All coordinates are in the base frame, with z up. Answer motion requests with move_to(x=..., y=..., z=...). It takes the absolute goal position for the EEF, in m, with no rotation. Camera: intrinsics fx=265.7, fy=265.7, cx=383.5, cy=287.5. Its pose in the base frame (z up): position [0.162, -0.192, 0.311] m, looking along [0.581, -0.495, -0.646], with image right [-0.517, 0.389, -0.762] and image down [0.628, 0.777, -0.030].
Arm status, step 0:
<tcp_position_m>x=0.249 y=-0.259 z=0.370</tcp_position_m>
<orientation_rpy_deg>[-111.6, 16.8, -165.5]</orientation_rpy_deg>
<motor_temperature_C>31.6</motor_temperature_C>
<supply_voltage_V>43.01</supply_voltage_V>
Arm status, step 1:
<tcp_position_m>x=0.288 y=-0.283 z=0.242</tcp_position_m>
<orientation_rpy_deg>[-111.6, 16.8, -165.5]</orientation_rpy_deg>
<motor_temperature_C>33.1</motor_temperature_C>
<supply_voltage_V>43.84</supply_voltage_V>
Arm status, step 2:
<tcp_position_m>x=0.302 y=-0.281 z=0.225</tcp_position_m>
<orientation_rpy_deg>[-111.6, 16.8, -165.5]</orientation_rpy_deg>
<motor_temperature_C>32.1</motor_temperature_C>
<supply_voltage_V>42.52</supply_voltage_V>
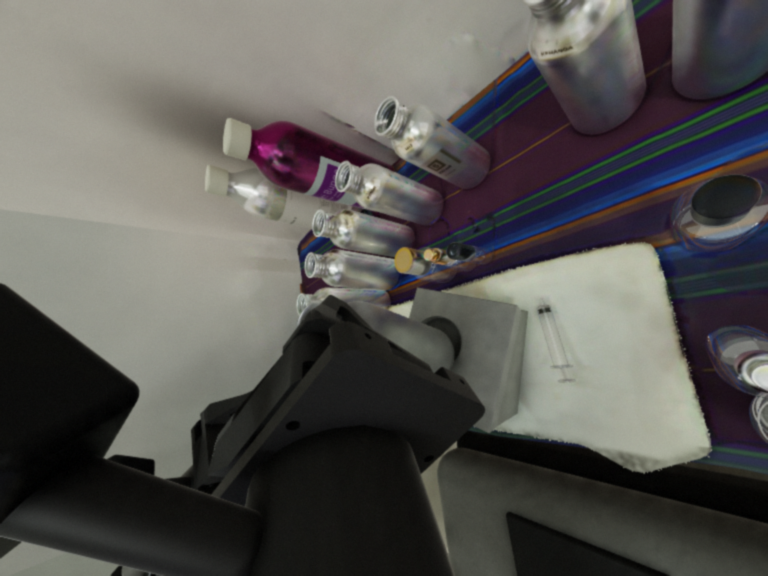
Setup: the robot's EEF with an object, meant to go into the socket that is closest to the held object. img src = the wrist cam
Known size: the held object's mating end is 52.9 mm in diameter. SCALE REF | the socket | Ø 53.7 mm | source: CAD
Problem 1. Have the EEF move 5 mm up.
move_to(x=0.302, y=-0.281, z=0.230)

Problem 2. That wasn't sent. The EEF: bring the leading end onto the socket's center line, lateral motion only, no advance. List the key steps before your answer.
Now at x=0.302 y=-0.281 z=0.225
Move by x=-0.009 y=-0.010 z=-0.003
x: 0.302 - 0.009 = 0.293
y: -0.281 - 0.010 = -0.291
z: 0.225 - 0.003 = 0.222
So: move_to(x=0.293, y=-0.291, z=0.222)
